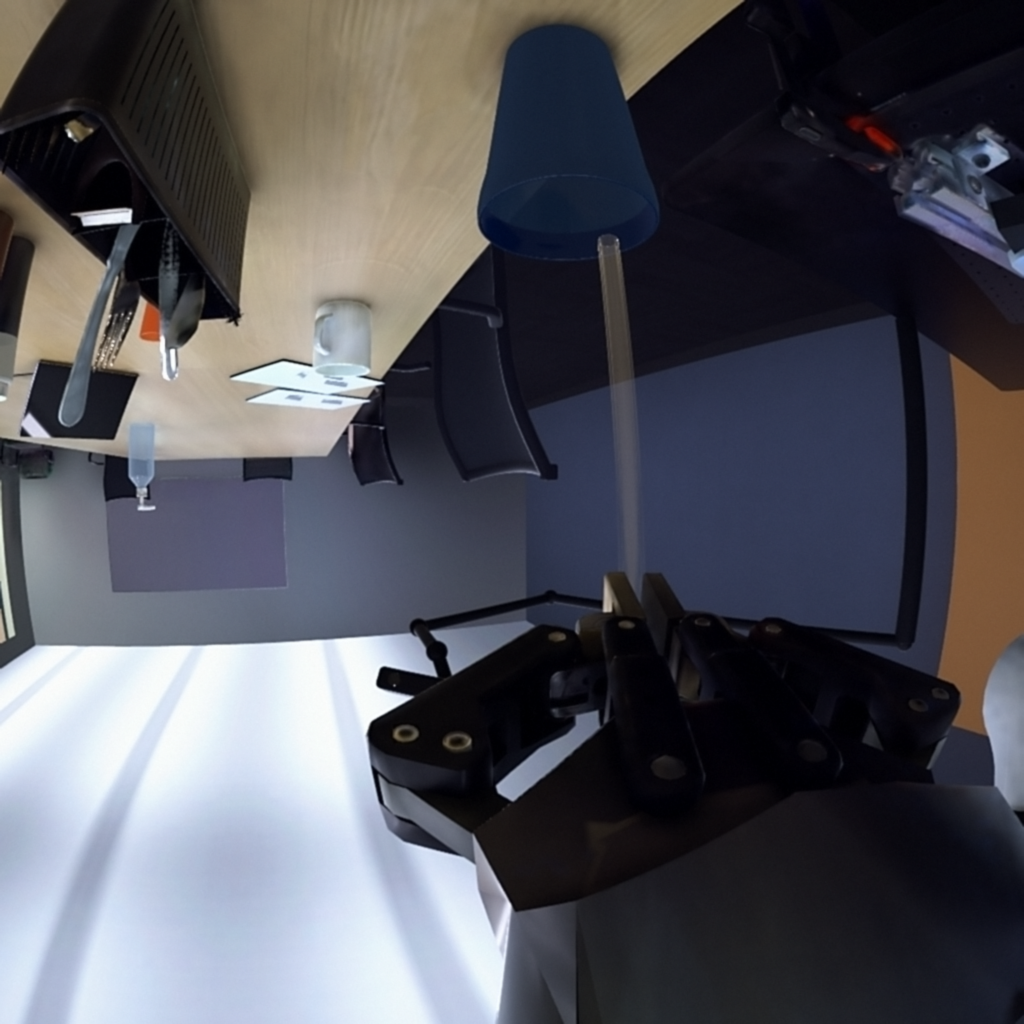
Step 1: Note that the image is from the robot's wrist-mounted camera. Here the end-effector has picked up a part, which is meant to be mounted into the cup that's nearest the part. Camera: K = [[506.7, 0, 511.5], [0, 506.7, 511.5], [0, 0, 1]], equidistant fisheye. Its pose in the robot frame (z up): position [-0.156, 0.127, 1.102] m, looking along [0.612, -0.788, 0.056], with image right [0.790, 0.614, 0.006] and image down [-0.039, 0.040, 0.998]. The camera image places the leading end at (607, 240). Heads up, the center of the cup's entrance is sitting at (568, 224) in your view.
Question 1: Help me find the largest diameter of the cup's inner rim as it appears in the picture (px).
175
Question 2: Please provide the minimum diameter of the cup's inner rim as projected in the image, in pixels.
82
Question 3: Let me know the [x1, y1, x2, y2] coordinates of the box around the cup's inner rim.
[481, 177, 655, 259]
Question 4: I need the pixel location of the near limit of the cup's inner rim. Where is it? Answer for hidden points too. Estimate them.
(561, 176)
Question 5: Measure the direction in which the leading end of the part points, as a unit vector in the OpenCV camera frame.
[0.02, -0.97, 0.23]
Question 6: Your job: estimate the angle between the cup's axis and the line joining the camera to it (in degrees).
60.7
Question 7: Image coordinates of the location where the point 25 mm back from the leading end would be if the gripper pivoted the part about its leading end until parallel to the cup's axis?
(610, 289)
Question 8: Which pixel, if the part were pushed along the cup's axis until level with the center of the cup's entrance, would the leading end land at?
(606, 221)
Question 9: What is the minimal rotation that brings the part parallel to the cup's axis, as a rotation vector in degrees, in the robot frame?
[12, 11, 0]
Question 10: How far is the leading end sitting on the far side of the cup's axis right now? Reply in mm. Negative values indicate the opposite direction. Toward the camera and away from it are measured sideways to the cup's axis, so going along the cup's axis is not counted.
-2
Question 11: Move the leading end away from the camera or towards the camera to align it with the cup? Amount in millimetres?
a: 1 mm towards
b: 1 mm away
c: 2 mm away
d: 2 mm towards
c
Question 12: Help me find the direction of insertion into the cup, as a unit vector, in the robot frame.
[0.00, 0.00, -1.00]
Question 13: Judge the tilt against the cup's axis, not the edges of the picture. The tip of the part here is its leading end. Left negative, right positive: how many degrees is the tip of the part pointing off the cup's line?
-1.5°
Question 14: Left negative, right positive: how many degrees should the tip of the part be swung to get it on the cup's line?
1.5°
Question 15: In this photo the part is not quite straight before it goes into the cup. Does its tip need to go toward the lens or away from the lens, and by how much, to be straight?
Toward the lens, 16.7°
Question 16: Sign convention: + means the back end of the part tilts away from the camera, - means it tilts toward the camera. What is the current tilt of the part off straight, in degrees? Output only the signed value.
-16.7
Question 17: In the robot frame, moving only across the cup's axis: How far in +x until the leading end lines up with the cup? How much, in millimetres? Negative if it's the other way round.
-11
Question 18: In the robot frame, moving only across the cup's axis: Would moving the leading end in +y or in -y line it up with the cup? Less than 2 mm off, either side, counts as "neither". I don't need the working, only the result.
-y
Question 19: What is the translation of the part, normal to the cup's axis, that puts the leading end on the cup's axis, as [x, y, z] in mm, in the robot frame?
[-10.6, -14.2, 0.0]
